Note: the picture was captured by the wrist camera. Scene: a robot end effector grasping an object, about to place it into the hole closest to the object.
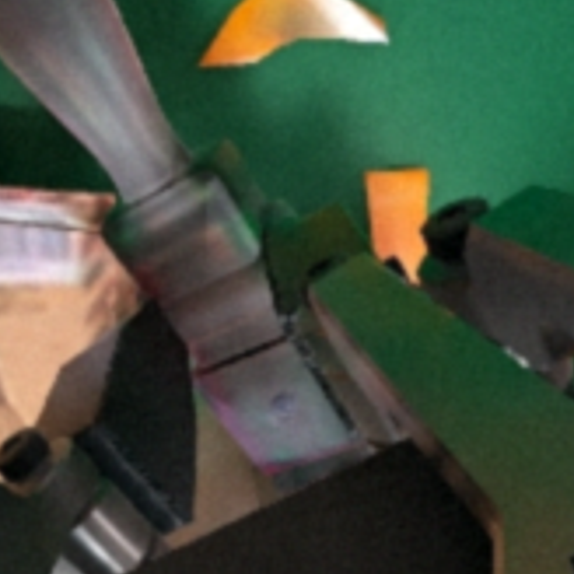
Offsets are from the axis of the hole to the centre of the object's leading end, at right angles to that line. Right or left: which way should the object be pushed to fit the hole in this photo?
It should be pushed to the right.
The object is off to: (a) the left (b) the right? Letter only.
a
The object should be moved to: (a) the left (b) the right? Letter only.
b
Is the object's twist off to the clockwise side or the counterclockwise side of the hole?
clockwise
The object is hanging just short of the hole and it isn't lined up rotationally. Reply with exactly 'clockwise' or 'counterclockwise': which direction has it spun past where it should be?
clockwise
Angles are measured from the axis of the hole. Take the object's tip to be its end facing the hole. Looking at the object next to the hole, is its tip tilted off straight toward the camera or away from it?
Its tip is tilted off toward the camera.
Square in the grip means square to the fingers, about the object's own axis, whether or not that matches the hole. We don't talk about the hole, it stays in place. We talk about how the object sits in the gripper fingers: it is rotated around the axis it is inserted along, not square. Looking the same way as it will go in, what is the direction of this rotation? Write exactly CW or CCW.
CW
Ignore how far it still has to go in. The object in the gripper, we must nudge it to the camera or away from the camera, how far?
Away from the camera, 2.2 mm.
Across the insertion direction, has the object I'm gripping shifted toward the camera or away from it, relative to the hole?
It has shifted toward the camera.
